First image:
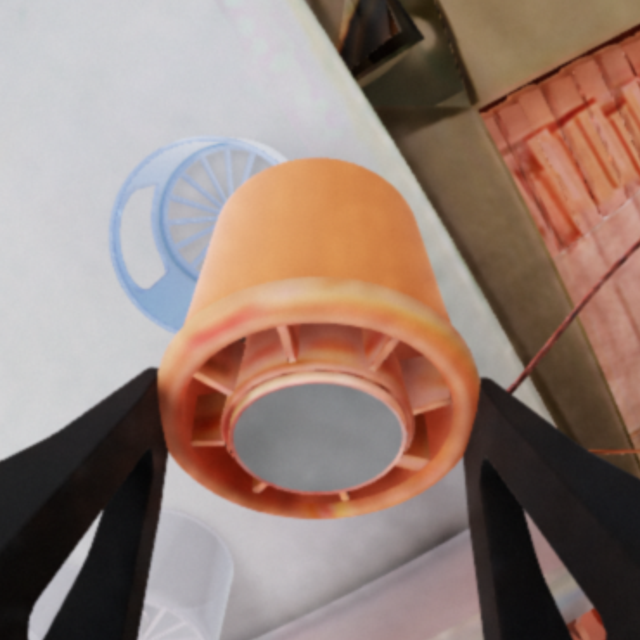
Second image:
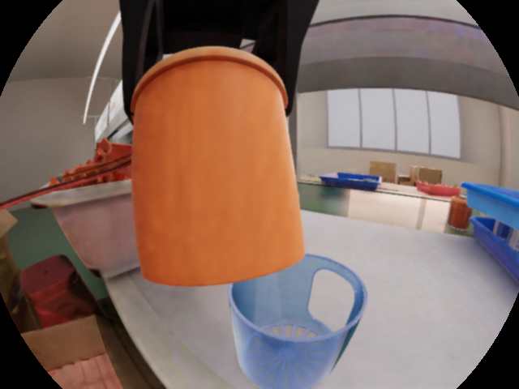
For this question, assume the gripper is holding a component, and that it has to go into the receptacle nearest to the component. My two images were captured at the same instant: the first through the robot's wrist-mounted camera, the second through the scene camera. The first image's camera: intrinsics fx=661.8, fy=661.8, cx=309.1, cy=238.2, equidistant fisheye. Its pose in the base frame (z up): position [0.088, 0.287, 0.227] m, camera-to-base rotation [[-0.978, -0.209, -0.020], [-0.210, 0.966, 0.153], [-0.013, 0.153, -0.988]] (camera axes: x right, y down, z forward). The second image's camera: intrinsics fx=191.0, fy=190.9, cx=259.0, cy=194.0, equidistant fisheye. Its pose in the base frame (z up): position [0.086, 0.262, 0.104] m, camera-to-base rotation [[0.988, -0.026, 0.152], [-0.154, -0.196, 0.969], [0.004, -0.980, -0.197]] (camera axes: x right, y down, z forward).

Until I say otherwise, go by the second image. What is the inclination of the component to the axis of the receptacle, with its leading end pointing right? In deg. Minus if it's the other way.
10
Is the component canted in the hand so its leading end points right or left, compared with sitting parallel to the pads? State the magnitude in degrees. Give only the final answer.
1 degree right
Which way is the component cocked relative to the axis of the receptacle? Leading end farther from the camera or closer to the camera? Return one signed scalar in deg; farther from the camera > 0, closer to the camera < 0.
-21
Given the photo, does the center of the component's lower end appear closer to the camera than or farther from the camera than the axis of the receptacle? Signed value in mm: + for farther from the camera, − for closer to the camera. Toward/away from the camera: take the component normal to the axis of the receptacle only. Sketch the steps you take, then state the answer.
The second image: leading end at (223, 264), receptacle at (299, 285)
The first image: leading end at (316, 250), receptacle at (208, 241)
Let g be the gap along the axis, d the offset away from the second image's camera, and s the offset to the right in the second image
s ≈ -26.2 mm
In the second image it looks 2.9 mm out along the axis: 0.79 g + 0.6 d + 0.13 s = 2.9
In the first image it looks -16.9 mm out along the axis: 0.23 g + 0.9 d + 0.38 s = -16.9
Solving: g = 17.2 mm, d = -12.1 mm
=> -12.1
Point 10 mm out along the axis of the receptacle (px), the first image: (201, 247)
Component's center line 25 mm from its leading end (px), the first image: (317, 317)
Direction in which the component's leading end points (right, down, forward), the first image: [0.00, -0.53, 0.85]
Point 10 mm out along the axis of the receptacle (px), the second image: (301, 264)
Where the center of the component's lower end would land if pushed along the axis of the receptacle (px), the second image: (227, 303)
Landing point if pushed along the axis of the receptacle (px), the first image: (316, 239)
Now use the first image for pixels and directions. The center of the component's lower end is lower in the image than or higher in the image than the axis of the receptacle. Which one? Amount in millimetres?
0.4 mm higher
